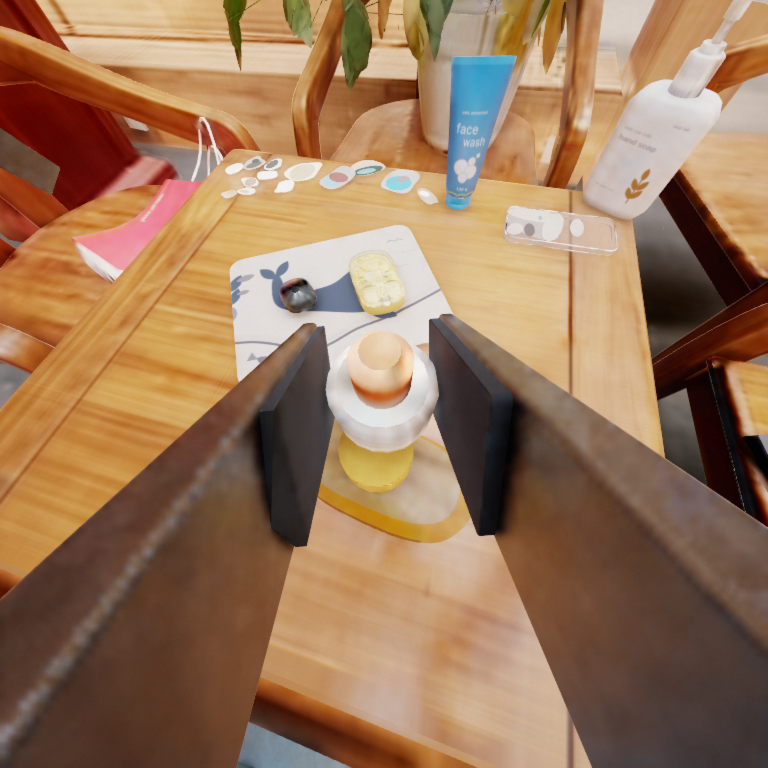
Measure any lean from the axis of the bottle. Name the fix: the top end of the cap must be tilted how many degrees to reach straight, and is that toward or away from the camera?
4.1 degrees away from the camera

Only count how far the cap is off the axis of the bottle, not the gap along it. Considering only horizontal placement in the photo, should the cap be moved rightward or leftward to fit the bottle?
It should be moved leftward.

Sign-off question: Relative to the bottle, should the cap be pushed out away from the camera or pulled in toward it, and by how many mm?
In toward the camera, 11.4 mm

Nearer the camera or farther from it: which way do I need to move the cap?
Nearer the camera.

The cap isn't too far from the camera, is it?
Yes, it is.
